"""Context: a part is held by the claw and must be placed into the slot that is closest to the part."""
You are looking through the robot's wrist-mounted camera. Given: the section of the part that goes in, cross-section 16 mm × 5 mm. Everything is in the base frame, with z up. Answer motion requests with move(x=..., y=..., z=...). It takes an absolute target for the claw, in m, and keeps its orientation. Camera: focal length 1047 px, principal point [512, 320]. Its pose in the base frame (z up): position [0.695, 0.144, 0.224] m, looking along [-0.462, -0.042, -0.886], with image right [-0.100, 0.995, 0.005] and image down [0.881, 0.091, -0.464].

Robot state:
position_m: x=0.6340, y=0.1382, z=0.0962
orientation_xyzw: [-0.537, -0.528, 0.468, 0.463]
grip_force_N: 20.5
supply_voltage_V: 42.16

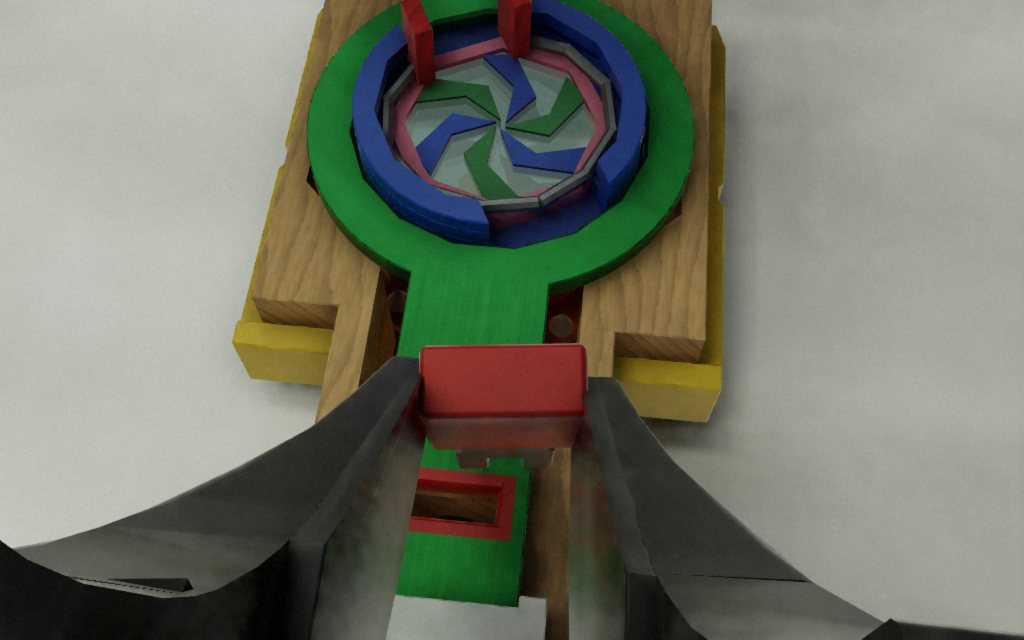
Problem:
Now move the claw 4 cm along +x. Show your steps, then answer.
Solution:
Now at x=0.6340, y=0.1382, z=0.0962
Move by x=0.0400, y=0.0000, z=0.0000
x: 0.6340 + 0.0400 = 0.6740
y: 0.1382 + 0.0000 = 0.1382
z: 0.0962 + 0.0000 = 0.0962
Answer: move(x=0.6740, y=0.1382, z=0.0962)
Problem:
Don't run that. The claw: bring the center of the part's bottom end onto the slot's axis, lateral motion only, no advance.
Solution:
move(x=0.6411, y=0.1289, z=0.0962)
